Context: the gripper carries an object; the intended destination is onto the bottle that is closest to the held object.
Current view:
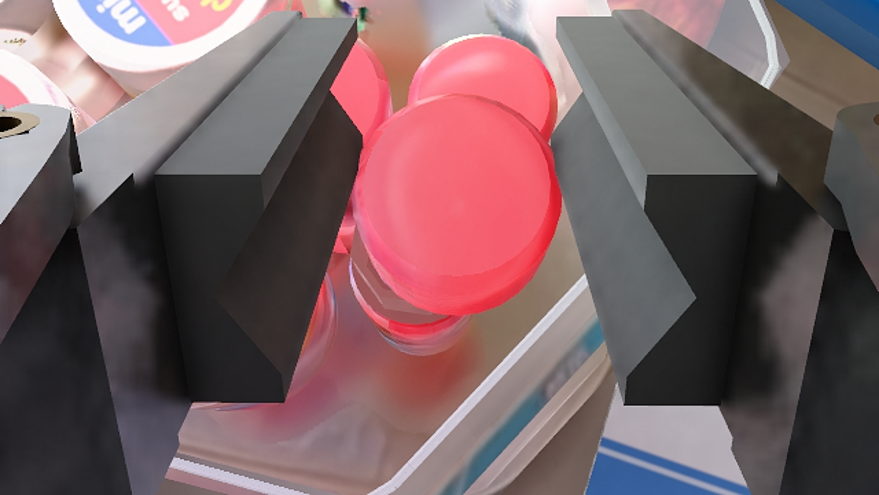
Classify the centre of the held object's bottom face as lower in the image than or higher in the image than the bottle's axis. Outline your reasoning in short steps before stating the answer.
Lower end at (456, 223), bottle at (413, 240)
Gap along the axis ≈ 23.0 mm
Pushed straight on, it lands at (453, 252)
Its miss has a component of 11.8 px down in the image
Scale that way ≈ 5.37 px/mm
Offset = 11.8 / 5.37 = 2.2 mm
Answer: lower

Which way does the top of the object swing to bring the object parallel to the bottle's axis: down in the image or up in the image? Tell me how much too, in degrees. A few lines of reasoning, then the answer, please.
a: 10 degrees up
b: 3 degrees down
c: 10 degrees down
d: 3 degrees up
Lower end at (456, 223)
20 mm back along its center line: (456, 183)
If it were straight, that would be at (459, 189)
The difference has a component of 6.4 px up in the image
At about 7.28 px/mm, that's 6.4 / 7.28 = 0.9 mm
Its top leans asin(0.9 / 20) = 3° that way, so its lower end points down in the image
Answer: b

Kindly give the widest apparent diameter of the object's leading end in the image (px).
185

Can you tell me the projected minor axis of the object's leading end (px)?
177

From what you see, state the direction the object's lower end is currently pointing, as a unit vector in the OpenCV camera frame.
[0.02, 0.24, 0.97]
